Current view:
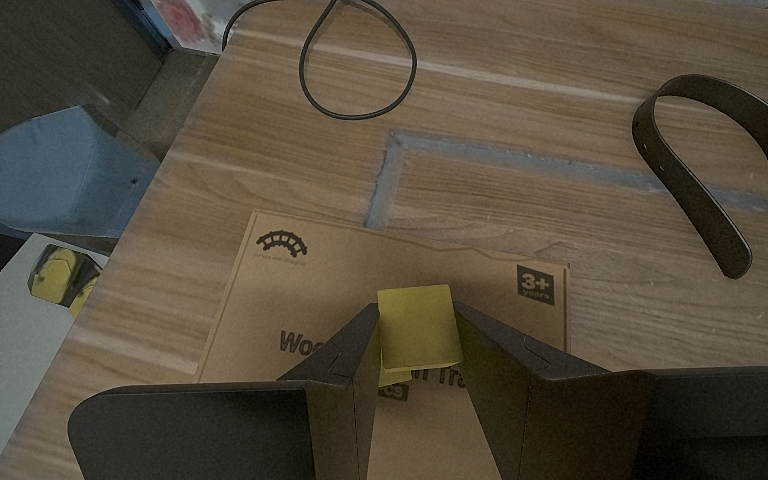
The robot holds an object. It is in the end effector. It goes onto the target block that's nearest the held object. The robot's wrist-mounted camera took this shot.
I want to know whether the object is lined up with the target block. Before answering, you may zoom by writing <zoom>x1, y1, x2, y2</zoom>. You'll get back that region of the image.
<zoom>310, 240, 520, 450</zoom>
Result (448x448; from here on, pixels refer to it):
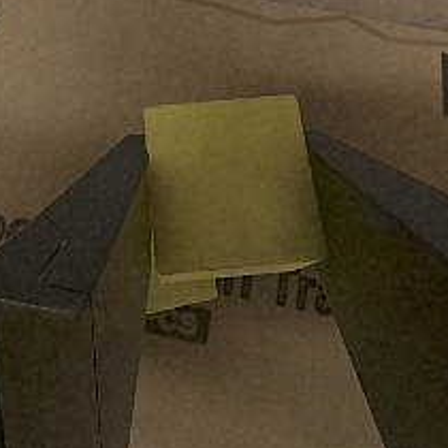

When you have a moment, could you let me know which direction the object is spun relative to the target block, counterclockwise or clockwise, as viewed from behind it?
Clockwise

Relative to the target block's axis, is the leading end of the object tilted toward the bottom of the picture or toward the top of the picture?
Down

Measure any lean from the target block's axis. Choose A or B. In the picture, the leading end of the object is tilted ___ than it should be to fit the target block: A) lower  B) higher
A

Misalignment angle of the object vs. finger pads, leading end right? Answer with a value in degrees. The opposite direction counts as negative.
0

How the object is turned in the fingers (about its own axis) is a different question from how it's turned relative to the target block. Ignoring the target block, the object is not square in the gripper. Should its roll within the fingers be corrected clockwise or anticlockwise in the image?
Clockwise

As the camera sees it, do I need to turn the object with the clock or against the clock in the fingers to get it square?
with

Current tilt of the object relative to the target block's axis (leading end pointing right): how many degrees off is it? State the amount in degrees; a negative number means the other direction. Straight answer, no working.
0

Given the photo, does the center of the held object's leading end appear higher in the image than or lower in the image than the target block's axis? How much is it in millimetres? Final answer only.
Higher, 10 mm

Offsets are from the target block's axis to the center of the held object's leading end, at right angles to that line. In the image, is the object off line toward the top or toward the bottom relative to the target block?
Toward the top

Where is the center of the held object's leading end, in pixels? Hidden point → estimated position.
(218, 204)

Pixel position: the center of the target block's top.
(149, 249)

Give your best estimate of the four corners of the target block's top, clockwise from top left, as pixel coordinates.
(83, 202), (192, 178), (219, 298), (103, 325)

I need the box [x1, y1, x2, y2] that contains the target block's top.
[83, 178, 219, 325]

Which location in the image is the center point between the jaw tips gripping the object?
(209, 160)

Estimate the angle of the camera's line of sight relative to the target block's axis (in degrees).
5°

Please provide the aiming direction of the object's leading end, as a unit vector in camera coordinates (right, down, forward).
[0.02, 0.47, 0.88]

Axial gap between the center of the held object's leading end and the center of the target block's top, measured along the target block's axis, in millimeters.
Hard to tell when looking along the axis: roughly 13 to 28 mm. A look from the side would help.

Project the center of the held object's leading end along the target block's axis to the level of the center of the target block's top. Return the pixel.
(210, 201)

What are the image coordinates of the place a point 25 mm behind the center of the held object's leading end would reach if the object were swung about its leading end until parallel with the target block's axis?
(233, 209)

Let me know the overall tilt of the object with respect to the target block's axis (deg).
10°
